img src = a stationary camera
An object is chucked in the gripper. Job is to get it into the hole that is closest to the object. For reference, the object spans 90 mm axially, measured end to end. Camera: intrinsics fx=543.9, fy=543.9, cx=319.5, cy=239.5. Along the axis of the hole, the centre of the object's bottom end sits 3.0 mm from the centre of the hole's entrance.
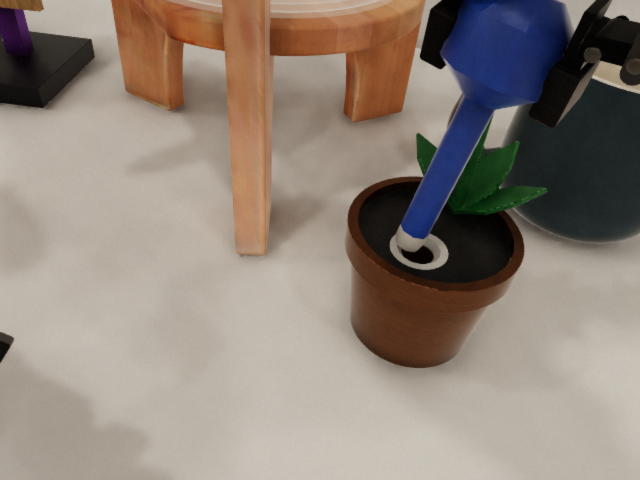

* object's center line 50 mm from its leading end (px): (469,122)
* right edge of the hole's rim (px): (439,254)
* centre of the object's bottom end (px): (406,244)
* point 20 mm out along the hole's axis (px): (430,206)
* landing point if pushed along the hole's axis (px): (405,250)
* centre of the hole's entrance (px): (419,248)
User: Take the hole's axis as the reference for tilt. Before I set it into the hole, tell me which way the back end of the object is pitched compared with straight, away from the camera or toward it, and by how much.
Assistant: Away from the camera by 9°
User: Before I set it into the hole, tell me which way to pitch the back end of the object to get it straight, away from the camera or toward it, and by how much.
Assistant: Toward the camera by 9°
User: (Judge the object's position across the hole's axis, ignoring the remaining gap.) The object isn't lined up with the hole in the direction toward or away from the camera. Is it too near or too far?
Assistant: Too near
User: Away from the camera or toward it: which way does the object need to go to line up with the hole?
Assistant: away
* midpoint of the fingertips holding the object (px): (499,70)
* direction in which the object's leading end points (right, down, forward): [-0.30, 0.77, 0.56]
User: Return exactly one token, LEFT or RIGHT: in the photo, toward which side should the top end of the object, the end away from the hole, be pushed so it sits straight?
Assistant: LEFT
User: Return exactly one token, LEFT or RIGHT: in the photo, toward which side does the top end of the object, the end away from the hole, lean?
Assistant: RIGHT
